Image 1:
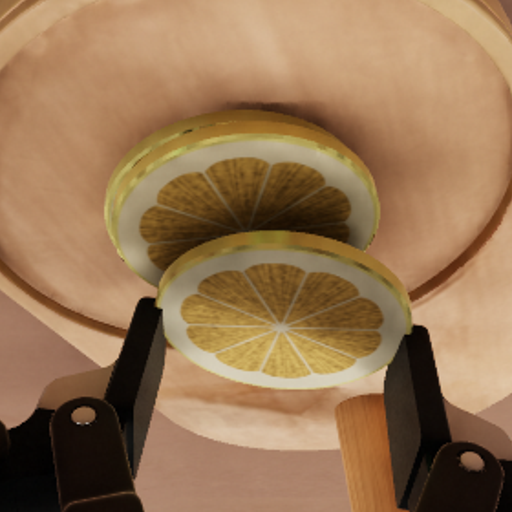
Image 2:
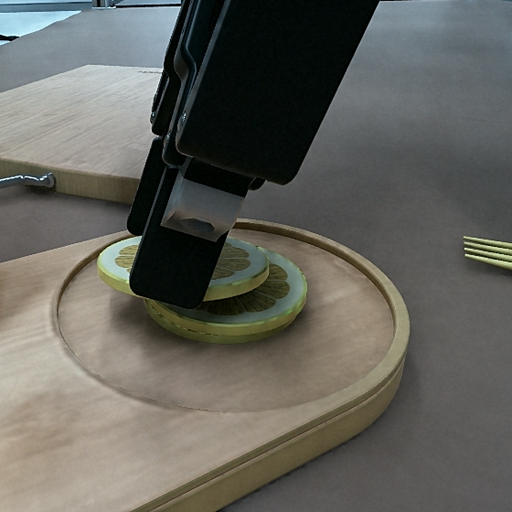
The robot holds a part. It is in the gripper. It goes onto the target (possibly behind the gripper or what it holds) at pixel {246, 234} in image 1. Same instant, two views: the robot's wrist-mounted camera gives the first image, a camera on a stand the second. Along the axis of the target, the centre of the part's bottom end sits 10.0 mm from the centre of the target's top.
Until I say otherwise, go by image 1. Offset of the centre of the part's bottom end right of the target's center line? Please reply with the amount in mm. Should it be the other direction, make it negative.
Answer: 6.1
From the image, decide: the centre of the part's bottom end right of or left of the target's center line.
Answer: right
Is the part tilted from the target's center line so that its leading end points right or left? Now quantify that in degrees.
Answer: 10° right
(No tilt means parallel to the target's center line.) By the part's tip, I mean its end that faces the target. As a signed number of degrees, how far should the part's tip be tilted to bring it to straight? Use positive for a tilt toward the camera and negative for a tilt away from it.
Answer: +3°
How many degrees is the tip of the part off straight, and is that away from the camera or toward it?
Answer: 3°, away from the camera
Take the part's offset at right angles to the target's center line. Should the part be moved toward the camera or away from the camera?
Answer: toward the camera
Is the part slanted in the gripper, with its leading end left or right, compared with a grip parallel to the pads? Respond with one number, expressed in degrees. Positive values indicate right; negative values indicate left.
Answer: 0
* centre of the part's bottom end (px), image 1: [282, 312]
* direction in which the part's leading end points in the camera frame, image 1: [0.10, -0.81, 0.58]
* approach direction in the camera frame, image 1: [-0.07, -0.83, 0.55]
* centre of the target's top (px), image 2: [225, 277]
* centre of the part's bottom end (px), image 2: [182, 268]
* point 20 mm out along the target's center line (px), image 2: [226, 228]
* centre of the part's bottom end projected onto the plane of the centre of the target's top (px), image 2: [183, 292]
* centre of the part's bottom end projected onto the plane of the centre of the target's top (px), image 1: [278, 277]
